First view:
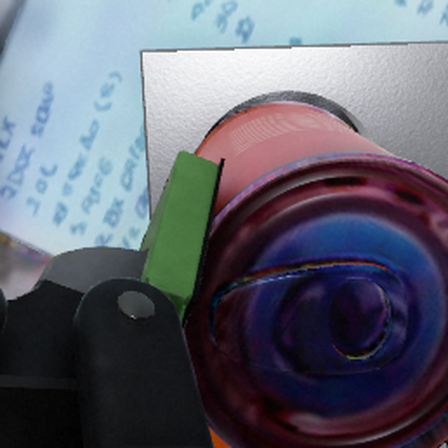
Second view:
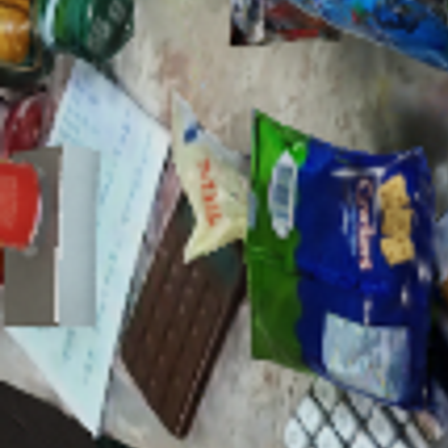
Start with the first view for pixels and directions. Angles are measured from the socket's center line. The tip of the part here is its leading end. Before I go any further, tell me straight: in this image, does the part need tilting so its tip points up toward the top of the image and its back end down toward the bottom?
No
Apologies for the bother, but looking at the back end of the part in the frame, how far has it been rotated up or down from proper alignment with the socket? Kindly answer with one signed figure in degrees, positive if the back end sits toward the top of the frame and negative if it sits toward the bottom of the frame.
-2°
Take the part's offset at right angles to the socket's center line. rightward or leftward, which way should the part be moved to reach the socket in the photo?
rightward
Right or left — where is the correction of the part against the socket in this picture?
Right
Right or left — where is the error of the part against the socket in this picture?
Left
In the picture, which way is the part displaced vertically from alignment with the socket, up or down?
Down
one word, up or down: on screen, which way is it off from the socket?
down
